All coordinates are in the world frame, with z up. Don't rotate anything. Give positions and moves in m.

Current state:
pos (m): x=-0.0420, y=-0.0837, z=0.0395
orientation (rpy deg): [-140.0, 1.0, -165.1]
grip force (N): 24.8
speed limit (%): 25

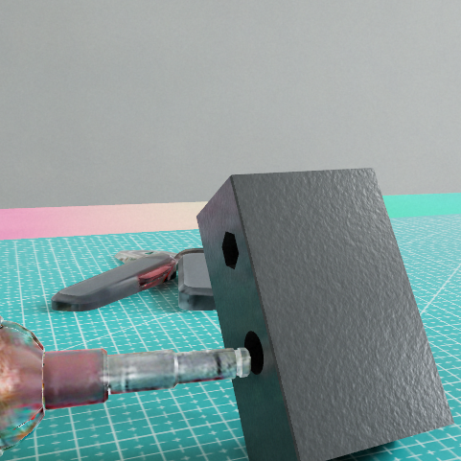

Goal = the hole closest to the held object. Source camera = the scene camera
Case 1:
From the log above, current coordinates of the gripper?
x=-0.0420, y=-0.0837, z=0.0395
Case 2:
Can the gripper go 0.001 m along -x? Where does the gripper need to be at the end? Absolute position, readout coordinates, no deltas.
x=-0.0430, y=-0.0837, z=0.0395
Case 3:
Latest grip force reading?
24.8 N
